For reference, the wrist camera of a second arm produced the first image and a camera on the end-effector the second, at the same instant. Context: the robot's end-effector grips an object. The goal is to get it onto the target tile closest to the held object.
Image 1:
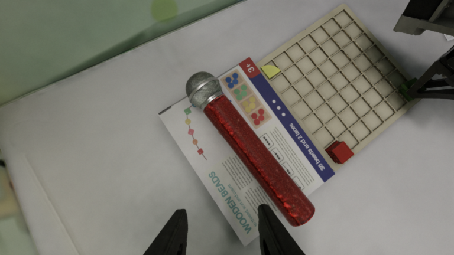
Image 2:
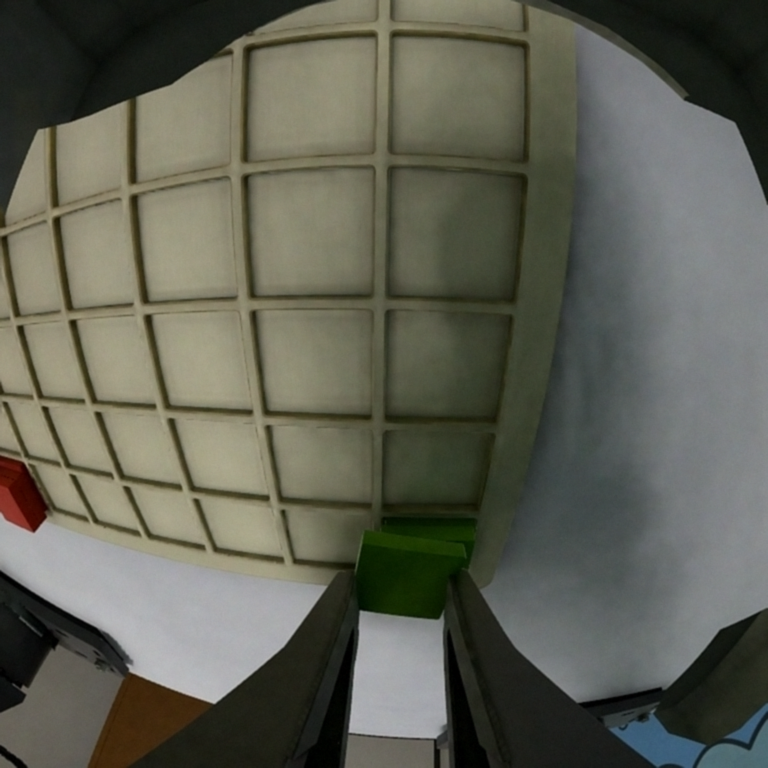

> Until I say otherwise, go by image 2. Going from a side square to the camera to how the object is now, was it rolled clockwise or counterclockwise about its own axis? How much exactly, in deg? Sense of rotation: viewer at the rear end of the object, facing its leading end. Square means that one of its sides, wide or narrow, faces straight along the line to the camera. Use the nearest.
clockwise, 12 deg

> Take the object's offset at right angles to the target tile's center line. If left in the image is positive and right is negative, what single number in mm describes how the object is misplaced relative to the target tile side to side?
+6 mm

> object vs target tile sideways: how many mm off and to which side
6 mm, left

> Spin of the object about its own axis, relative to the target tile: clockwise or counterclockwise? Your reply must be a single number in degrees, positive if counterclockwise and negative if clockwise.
-10

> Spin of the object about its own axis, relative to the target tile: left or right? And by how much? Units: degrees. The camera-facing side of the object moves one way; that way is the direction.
right, 10 deg

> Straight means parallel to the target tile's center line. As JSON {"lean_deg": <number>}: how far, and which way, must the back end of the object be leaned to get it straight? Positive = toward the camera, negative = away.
{"lean_deg": -9}

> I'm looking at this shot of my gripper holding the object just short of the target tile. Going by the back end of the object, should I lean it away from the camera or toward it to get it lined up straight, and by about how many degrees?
Away from the camera, 9°

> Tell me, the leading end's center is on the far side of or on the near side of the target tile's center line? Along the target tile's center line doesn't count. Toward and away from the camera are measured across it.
near side

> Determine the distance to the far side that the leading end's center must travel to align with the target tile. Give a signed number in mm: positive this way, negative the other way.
6
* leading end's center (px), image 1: (411, 88)
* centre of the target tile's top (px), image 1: (413, 89)
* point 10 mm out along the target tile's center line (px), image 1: (420, 87)
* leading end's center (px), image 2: (404, 571)
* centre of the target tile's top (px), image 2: (424, 569)
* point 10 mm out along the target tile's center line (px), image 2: (425, 598)
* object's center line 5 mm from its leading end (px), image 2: (404, 585)
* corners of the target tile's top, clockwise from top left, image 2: (379, 539), (476, 540), (463, 592), (379, 591)
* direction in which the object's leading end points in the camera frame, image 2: [0.04, -0.30, 0.95]
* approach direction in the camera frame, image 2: [0.05, -0.44, 0.89]
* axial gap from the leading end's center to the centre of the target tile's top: 5 mm
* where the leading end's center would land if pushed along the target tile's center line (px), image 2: (404, 556)
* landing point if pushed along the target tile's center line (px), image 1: (408, 89)

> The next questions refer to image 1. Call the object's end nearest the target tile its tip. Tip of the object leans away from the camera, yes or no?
Yes

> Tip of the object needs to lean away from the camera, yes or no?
No
